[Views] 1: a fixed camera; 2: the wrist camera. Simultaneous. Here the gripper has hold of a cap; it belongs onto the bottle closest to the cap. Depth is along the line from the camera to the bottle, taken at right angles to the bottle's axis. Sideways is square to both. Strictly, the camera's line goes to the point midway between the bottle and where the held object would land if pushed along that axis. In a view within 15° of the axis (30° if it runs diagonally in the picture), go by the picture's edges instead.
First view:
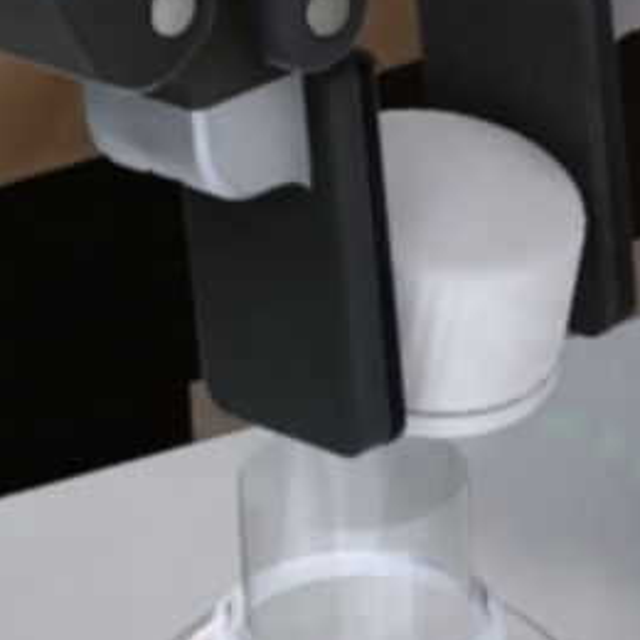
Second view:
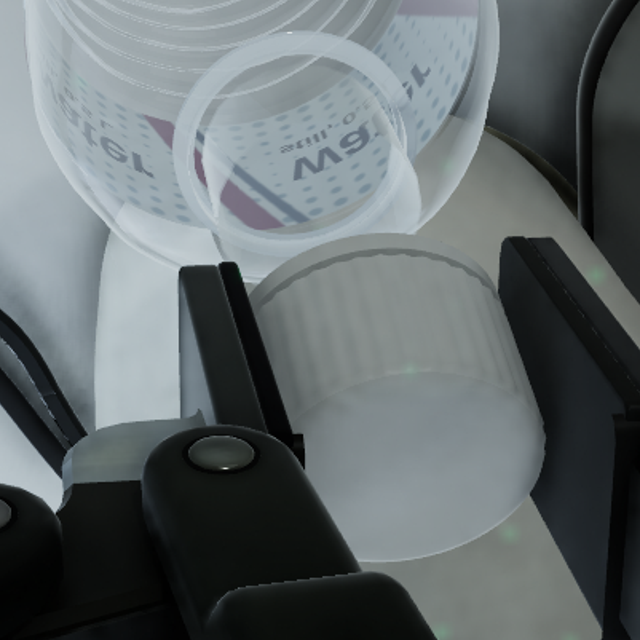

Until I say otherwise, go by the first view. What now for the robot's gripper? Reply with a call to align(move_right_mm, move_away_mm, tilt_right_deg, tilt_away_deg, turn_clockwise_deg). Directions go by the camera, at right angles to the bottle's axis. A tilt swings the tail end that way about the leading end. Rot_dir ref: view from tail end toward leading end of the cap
align(-6.1, 2.9, -10, 10, 0)
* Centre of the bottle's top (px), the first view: (352, 472)
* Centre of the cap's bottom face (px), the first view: (412, 345)
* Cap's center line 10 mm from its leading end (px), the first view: (429, 260)
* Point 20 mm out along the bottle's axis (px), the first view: (346, 286)
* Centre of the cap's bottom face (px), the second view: (365, 335)
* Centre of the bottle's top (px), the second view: (318, 213)
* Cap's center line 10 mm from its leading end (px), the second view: (385, 409)
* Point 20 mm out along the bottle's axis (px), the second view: (352, 307)
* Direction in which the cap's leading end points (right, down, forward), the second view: [-0.05, -0.59, 0.80]
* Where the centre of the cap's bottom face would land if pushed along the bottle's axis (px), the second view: (339, 263)
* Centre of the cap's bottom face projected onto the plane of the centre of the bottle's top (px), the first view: (416, 485)
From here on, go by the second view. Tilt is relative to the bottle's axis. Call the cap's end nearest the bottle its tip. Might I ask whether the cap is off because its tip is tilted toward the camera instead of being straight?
Yes
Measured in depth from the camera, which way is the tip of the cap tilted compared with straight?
Toward the camera
